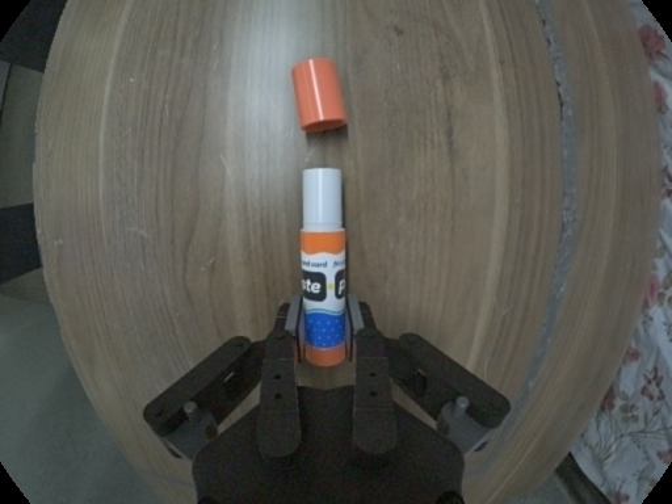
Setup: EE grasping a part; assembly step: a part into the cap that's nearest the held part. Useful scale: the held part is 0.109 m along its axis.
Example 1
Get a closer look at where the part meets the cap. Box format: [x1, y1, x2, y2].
[220, 80, 440, 300]
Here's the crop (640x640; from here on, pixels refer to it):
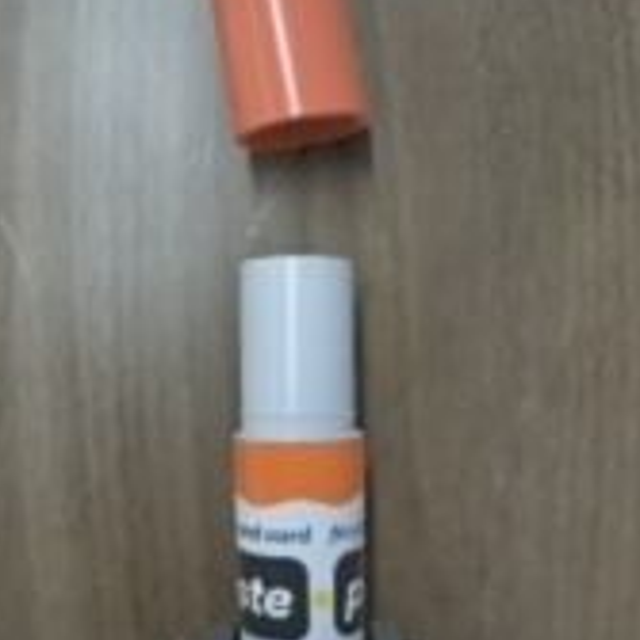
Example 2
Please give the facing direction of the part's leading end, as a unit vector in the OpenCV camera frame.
[-0.01, -0.99, -0.17]
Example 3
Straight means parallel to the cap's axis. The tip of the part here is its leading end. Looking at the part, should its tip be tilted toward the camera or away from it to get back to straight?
toward
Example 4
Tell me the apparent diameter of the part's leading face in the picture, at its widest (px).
112 px
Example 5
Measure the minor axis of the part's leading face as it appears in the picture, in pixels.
14 px
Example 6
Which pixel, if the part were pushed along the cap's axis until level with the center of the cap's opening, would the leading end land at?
(273, 137)
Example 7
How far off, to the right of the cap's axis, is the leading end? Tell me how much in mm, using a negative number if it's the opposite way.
-5
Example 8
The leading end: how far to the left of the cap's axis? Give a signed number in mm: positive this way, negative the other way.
5
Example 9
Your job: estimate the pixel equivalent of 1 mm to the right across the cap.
5.5
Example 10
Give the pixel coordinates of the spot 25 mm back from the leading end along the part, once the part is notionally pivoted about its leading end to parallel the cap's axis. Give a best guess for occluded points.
(320, 395)
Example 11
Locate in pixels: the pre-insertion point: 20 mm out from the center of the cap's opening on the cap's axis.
(320, 235)
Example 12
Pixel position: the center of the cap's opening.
(301, 132)
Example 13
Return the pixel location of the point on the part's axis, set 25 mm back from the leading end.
(298, 398)
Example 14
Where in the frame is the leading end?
(296, 263)
